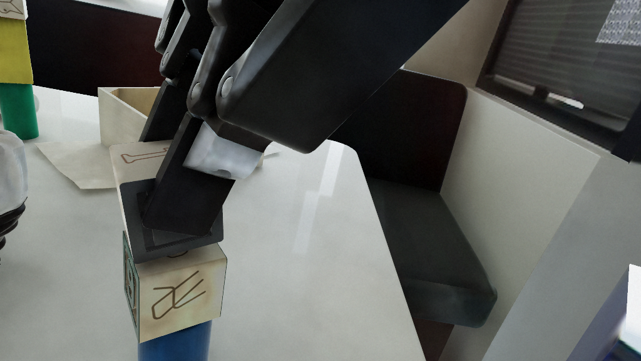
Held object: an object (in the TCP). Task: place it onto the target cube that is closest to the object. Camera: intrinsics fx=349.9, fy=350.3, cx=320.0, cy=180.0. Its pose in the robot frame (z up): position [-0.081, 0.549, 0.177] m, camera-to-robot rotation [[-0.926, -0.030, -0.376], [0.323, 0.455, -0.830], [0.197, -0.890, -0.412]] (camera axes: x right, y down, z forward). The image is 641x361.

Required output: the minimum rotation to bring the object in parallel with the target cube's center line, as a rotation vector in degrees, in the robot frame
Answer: [1, -6, 0]
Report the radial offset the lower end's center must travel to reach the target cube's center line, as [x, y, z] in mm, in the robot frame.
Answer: [-1.1, 4.7, 0.0]
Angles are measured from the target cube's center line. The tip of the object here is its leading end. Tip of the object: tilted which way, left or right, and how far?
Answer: 5.9° to the right
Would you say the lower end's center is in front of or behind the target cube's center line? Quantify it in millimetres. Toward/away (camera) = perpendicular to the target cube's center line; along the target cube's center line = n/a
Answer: Behind, 4.7 mm
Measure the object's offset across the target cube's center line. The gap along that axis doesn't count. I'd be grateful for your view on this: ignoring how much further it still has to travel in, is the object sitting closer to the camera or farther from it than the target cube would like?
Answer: farther
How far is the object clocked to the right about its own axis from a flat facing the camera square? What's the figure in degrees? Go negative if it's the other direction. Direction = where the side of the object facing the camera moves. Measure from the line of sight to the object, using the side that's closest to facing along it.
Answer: 8.9
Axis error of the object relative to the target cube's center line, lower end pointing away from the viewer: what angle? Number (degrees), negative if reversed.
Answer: 1.4
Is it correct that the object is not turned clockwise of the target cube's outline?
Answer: No
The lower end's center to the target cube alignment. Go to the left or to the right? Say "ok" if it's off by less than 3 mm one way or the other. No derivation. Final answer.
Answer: ok
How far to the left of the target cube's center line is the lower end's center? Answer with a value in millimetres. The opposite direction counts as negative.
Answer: 1.1
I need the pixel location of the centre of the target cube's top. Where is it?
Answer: [174, 243]
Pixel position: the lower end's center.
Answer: [171, 228]
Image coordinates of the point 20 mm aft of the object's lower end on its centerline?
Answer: [166, 182]
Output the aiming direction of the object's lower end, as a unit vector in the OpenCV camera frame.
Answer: [-0.11, 0.88, 0.47]
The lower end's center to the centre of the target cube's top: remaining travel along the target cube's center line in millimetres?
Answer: 3.6 mm
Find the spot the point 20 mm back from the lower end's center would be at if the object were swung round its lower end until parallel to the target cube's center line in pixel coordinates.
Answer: [173, 182]
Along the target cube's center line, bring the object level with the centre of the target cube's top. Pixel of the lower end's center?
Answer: [171, 236]
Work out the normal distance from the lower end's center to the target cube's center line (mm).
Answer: 4.9 mm
